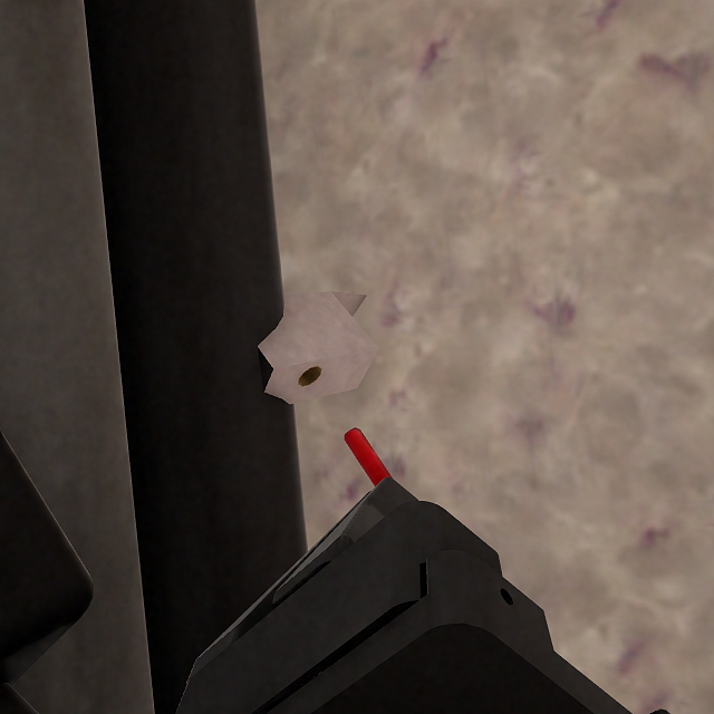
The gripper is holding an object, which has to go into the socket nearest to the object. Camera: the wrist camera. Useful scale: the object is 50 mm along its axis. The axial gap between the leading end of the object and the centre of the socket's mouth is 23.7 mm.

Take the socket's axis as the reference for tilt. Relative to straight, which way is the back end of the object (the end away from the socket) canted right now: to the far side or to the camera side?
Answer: Far side
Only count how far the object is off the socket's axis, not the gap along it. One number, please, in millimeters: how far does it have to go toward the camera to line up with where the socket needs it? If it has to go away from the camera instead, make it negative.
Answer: +3.0 mm
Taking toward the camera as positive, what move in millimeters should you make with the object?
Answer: 3.0 mm
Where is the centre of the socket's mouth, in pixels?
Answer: (310, 376)
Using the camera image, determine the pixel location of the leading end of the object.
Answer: (349, 430)
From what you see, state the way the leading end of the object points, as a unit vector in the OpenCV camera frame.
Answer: [-0.55, -0.79, 0.29]
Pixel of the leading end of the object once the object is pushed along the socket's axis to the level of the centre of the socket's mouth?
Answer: (312, 380)
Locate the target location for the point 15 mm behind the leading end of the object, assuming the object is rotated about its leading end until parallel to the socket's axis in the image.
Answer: (375, 465)
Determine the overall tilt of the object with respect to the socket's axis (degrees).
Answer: 13 deg
